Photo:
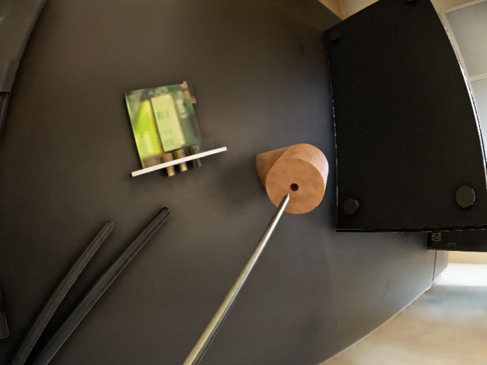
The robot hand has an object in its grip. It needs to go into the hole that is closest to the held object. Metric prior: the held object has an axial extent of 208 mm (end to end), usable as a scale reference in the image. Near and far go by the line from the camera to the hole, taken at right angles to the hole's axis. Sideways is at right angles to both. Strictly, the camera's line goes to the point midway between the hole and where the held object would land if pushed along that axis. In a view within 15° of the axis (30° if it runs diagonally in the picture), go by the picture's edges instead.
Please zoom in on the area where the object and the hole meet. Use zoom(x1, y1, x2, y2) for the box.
zoom(240, 140, 340, 240)
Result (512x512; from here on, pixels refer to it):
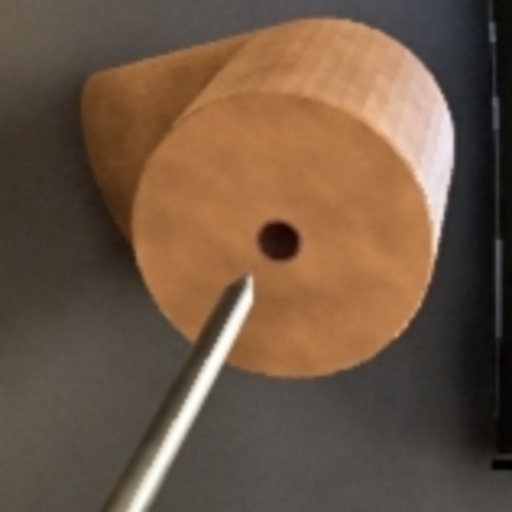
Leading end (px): (247, 276)
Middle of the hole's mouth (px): (279, 241)
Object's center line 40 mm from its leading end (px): (157, 447)
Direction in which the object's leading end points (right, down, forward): [0.38, -0.41, 0.83]
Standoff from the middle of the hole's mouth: 12.9 mm
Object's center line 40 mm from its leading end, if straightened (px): (165, 431)
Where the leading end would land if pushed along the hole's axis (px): (267, 239)
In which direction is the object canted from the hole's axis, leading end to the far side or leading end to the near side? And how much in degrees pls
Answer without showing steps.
Near side, 3 deg
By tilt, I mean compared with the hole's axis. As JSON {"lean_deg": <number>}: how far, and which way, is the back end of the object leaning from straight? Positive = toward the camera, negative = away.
{"lean_deg": -3}
